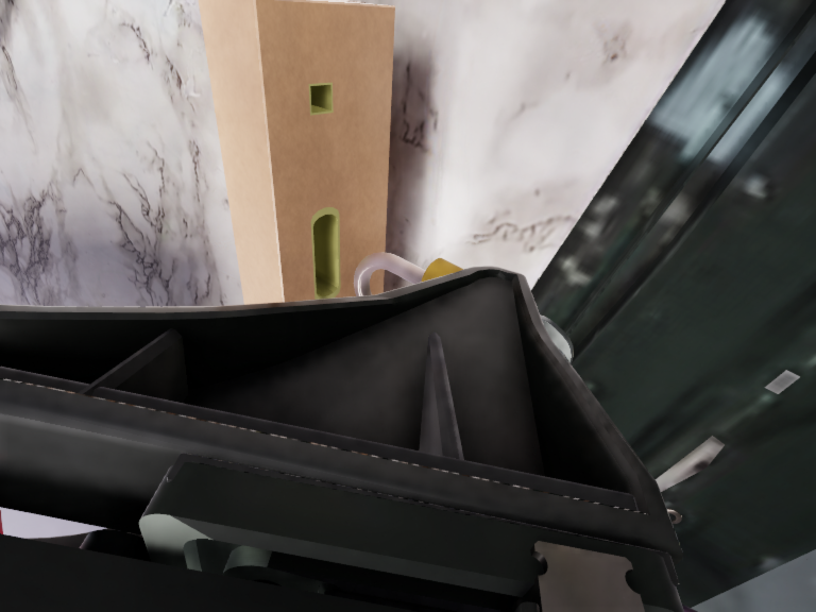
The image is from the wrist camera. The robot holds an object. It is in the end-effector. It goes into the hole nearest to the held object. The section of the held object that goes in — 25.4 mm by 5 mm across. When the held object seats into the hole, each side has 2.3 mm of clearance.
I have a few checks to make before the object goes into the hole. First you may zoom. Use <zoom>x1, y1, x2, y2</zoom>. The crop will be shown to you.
<zoom>290, 190, 450, 350</zoom>
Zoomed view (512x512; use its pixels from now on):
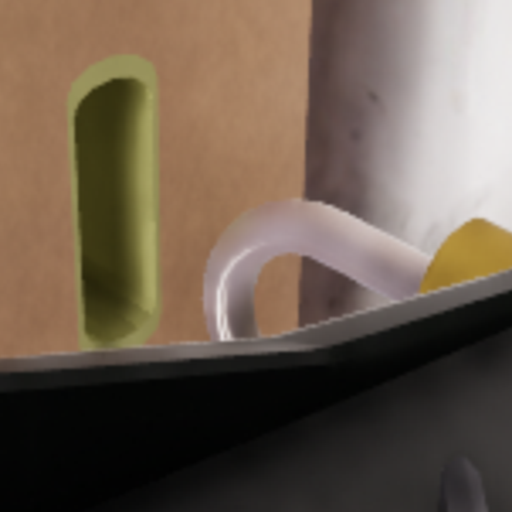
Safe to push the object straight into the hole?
Not yet. Swing the object's tail end 15° towards the camera, pivoting on its leading end. Roll it 2° counterclockwise, as seen from its tail end. Then slide it straight in.
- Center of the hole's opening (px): (117, 215)
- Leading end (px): (209, 268)
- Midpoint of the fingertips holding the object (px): (494, 437)
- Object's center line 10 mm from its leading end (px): (291, 315)
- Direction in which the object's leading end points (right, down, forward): [-0.82, -0.46, 0.33]
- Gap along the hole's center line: 14.6 mm
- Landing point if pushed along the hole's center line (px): (118, 214)
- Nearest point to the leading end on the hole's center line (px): (208, 270)
